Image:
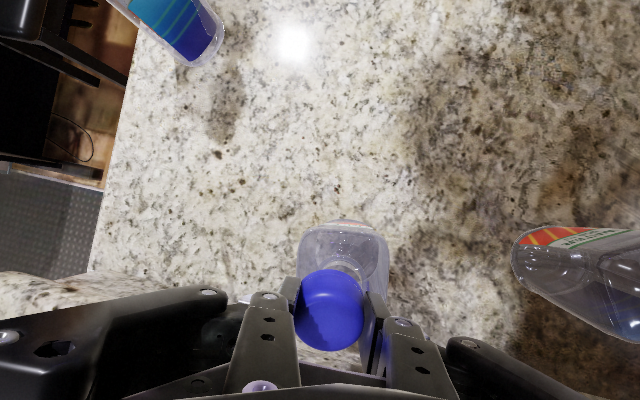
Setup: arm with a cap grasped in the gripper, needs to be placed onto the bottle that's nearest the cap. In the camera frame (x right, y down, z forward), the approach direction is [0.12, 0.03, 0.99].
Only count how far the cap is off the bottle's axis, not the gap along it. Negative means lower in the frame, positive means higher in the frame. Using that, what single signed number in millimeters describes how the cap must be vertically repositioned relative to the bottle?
-2.6 mm

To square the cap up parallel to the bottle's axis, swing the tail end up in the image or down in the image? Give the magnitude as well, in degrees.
up, 21°

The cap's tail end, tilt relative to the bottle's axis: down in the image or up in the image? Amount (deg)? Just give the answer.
down, 21°

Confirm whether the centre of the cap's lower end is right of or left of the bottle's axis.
left

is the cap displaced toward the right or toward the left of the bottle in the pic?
toward the left

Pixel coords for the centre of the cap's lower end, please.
[329, 298]

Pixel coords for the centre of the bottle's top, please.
[338, 288]

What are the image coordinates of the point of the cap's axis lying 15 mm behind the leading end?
[327, 320]

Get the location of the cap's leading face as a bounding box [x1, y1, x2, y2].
[296, 268, 363, 325]

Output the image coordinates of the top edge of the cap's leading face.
[328, 268]

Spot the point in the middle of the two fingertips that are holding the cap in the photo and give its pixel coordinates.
[328, 306]

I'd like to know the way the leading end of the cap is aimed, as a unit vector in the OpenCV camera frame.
[0.09, -0.33, 0.94]

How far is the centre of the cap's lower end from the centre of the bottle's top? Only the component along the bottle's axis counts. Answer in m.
Hard to tell when looking along the axis: about 0.0140 to 0.0340 m. A side view would settle it.

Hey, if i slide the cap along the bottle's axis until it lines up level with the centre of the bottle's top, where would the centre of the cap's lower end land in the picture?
[334, 284]
